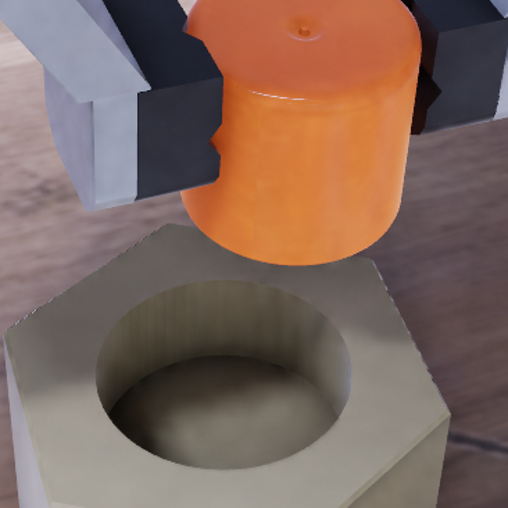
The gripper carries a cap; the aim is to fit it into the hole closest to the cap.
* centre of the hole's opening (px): (225, 369)
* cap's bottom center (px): (291, 187)
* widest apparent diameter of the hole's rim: 257 px
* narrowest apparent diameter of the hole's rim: 189 px
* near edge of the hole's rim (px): (219, 469)
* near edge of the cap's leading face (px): (289, 266)
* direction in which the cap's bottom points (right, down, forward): [-0.12, 0.74, 0.66]
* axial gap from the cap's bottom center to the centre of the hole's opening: 25.4 mm
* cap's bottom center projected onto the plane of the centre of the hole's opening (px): (282, 333)
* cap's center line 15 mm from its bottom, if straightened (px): (297, 88)
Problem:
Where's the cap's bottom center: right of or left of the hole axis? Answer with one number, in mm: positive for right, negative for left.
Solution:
+7.1
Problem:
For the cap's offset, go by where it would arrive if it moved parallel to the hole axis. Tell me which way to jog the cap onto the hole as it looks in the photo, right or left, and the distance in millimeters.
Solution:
Left, 7.1 millimeters
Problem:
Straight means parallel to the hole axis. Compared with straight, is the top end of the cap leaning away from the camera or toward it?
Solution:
Toward
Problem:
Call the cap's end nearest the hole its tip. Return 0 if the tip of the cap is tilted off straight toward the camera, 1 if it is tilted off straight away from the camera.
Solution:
1
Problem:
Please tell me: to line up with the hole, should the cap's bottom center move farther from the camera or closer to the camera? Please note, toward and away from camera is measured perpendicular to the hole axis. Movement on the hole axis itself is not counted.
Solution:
closer
